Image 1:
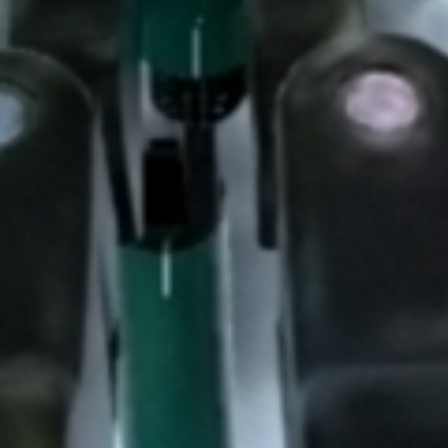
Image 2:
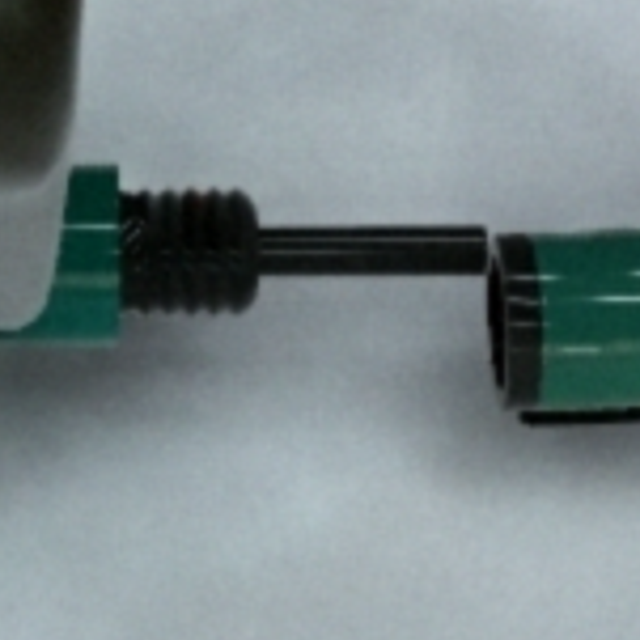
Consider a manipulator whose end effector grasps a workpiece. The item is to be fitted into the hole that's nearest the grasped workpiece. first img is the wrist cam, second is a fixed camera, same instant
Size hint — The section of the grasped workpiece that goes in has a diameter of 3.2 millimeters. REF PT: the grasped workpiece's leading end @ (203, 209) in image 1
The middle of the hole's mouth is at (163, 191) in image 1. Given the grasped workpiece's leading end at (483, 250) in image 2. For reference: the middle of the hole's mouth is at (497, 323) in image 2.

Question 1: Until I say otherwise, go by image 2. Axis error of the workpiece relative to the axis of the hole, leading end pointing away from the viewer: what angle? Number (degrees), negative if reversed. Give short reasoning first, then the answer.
If it were straight, the workpiece would be seen about 84° from end-on
It's seen about 80° from end-on
Its rear end leans 84 - 80 = 4° toward the viewer, so its leading end points away from the viewer
=> +4

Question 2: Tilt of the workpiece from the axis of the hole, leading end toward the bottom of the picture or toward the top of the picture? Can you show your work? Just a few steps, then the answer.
Leading end at (483, 250)
20 mm back along its center line: (167, 253)
If it were straight, that would be at (167, 266)
The difference has a component of 12.9 px toward the top of the picture
At about 15.97 px/mm, that's 12.9 / 15.97 = 0.8 mm
Its rear end leans asin(0.8 / 20) = 2° that way, so its leading end points toward the bottom of the picture
=> down
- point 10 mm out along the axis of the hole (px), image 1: (159, 110)
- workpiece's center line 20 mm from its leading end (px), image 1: (195, 53)
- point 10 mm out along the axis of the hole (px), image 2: (339, 331)
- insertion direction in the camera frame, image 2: [1.00, -0.05, 0.06]
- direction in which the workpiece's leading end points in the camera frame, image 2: [0.99, 0.00, 0.11]
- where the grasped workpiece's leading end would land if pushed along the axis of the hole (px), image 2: (493, 250)
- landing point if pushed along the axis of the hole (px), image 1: (203, 214)

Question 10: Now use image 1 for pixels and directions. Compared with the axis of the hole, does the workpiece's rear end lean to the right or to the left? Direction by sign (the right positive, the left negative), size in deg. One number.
0

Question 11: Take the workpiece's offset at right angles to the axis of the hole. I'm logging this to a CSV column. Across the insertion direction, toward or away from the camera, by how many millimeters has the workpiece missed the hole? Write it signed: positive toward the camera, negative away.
3.1

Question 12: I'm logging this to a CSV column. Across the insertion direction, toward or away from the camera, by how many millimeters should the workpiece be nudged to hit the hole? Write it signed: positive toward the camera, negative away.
-3.1
